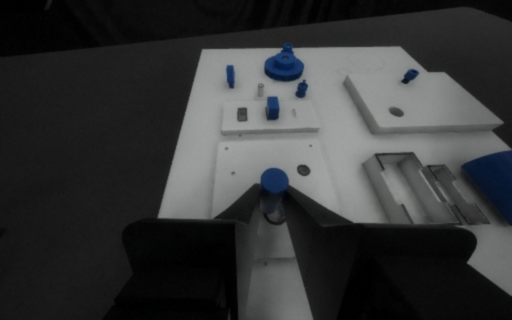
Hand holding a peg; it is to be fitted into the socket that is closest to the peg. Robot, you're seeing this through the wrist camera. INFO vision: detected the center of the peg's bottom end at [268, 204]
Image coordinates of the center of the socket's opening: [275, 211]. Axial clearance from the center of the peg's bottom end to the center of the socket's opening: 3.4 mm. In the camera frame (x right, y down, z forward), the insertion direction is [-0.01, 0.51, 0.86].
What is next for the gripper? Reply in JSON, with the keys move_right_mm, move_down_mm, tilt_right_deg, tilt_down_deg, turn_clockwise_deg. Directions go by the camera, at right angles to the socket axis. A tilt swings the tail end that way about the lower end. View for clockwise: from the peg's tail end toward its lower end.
{"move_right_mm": 6.4, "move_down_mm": 5.1, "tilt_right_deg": 0, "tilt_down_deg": 1, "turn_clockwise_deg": 0}

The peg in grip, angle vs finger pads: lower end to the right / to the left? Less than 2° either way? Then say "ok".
ok

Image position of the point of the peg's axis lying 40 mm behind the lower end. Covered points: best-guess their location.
[272, 186]

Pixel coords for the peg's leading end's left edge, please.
[258, 204]

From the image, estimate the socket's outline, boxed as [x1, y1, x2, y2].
[265, 201, 286, 222]

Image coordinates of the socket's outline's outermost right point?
[286, 211]

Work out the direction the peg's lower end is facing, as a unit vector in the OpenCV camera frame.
[0.00, 0.53, 0.85]

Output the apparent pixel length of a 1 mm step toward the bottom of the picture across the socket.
1.2

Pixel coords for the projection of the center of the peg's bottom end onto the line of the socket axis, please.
[276, 210]

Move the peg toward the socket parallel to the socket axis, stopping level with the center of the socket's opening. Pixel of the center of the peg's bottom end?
[268, 205]

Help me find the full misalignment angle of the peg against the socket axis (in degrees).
1°
